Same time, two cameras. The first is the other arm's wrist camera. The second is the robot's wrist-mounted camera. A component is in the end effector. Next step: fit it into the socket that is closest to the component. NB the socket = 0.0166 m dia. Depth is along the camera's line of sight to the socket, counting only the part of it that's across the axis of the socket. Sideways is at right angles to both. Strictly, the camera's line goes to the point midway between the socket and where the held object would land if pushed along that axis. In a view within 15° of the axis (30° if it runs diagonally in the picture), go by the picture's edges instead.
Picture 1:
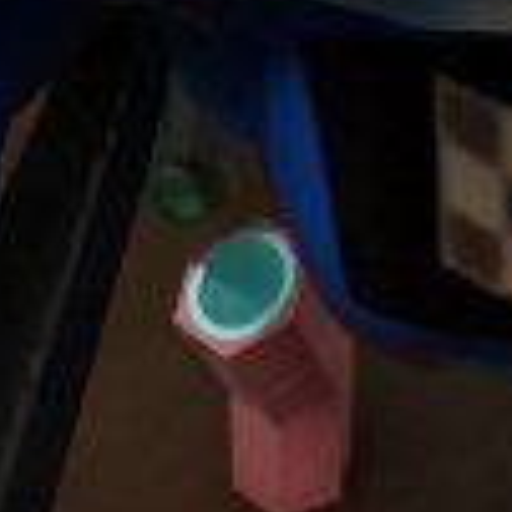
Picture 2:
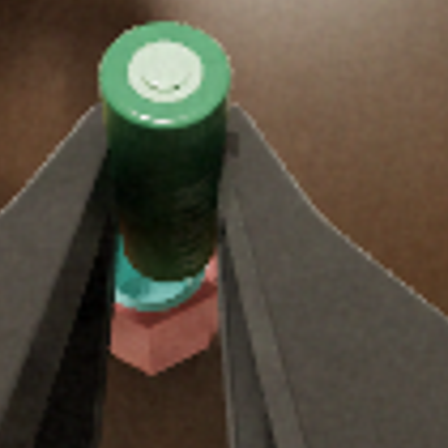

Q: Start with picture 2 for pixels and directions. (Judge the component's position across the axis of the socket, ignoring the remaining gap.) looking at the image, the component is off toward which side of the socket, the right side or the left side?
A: the right side

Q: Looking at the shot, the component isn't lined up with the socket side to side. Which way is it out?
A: Right

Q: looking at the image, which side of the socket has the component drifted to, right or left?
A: right

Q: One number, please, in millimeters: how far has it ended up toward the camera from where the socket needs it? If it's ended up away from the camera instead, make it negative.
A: +6 mm

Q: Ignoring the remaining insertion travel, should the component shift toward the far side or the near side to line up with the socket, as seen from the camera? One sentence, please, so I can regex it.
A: It should shift toward the far side.
